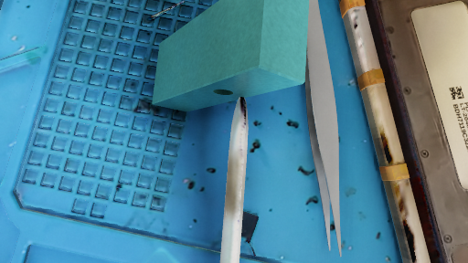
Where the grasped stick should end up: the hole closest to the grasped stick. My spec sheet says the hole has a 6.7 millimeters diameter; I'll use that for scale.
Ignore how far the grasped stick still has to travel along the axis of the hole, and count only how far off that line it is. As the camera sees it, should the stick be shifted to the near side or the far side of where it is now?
the near side
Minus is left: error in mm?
6 mm
